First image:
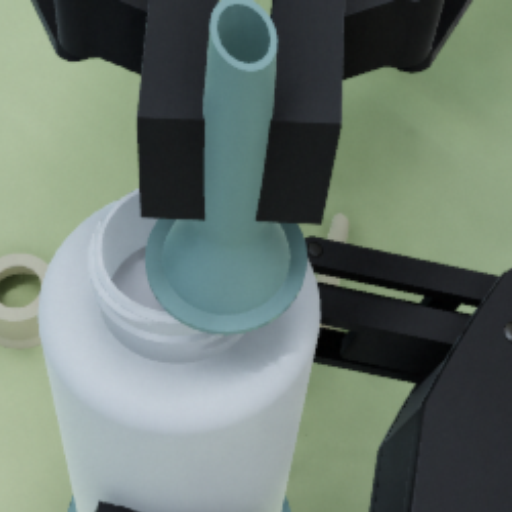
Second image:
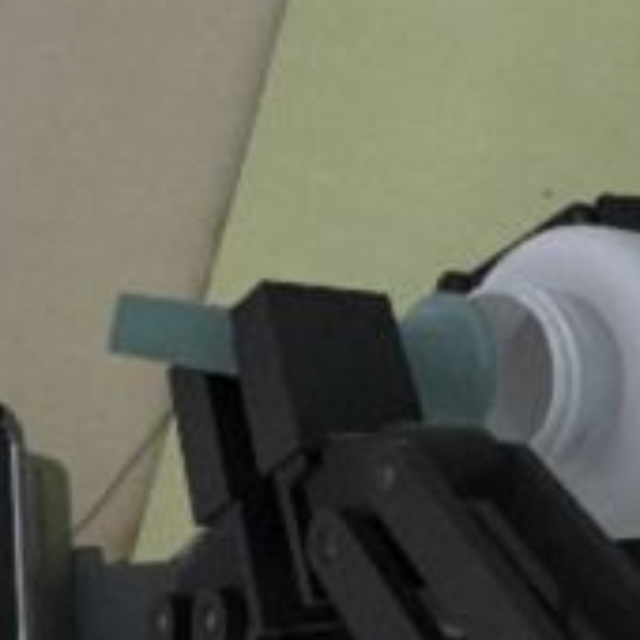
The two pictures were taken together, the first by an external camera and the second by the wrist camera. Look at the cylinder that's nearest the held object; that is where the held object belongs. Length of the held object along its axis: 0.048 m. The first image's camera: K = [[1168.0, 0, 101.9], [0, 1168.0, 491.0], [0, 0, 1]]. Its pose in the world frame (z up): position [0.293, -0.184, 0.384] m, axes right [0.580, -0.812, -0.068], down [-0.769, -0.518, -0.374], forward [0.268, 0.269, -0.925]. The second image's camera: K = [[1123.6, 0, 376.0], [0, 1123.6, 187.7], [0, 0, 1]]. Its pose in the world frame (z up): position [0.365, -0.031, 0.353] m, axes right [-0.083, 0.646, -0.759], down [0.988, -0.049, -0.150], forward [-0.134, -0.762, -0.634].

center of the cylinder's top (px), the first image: (178, 245)
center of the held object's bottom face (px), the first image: (225, 261)
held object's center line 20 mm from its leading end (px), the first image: (232, 181)
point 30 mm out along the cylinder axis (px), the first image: (175, 95)
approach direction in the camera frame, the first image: [0.07, 0.37, 0.93]
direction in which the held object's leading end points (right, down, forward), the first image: [0.06, 0.29, 0.96]
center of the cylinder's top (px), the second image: (489, 375)
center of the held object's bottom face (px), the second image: (440, 374)
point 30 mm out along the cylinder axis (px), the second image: (301, 363)
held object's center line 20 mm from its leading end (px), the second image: (315, 354)
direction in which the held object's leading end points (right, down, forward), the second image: [0.79, 0.22, 0.58]
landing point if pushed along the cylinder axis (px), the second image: (449, 375)
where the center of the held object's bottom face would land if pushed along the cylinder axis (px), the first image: (225, 267)
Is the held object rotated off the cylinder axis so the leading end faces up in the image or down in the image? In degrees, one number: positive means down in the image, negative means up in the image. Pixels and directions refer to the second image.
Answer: 4.3
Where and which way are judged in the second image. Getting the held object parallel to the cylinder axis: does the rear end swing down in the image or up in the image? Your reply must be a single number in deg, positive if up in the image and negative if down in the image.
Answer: -4.3
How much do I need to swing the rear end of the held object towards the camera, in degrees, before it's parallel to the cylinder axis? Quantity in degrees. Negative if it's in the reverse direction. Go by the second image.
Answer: 3.2
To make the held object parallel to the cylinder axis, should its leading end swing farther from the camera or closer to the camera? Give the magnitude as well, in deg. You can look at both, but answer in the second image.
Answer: 3.2° farther
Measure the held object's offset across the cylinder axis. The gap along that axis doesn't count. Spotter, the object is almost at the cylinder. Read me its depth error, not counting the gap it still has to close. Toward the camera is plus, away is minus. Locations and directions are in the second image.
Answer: -7.4 mm
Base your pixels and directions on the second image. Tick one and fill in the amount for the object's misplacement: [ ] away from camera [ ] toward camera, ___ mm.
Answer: Away from camera, 7.4 mm
